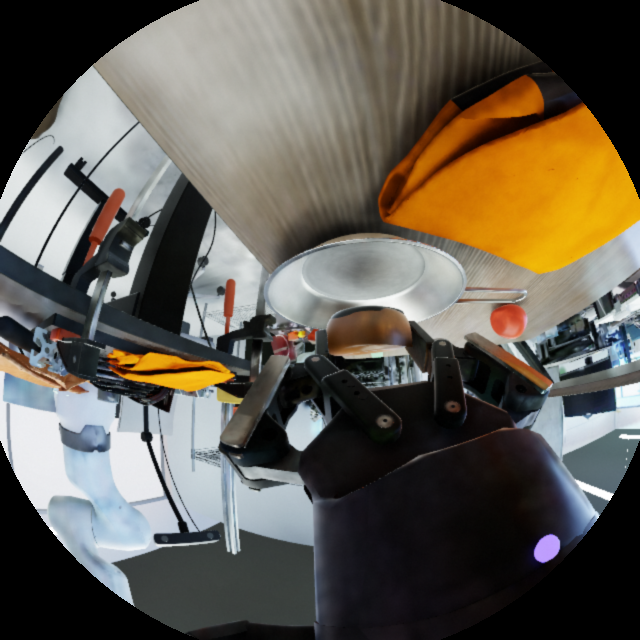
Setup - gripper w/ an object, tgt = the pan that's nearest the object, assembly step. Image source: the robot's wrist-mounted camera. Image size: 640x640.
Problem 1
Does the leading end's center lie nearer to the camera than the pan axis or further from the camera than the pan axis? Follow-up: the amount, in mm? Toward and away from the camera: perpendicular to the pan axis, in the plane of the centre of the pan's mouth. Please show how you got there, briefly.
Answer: Leading end at (366, 312), pan at (366, 302)
Gap along the axis ≈ 3.2 mm
Pushed straight in, it lands at (366, 307)
Its miss has a component of 5.3 px further from the camera
Scale that way ≈ 0.56 px/mm
Offset = 5.3 / 0.56 = 9.5 mm
=> Further, 9.5 mm
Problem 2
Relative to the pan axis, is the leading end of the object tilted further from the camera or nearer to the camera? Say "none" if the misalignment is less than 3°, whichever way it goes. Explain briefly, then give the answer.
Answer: If it were straight, the object would be seen about 69° from end-on
It's seen about 77° from end-on
Its rear end leans 77 - 69 = 8° further from the camera, so its leading end points nearer to the camera
=> Nearer
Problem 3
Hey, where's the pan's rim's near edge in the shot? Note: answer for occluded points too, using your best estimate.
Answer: (360, 243)
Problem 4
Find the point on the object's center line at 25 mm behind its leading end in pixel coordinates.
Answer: (369, 347)
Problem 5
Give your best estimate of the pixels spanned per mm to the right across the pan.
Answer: 1.5
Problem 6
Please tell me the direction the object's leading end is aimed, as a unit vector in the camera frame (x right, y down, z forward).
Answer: [-0.05, -0.98, 0.21]
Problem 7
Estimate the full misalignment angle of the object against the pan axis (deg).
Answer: 8°
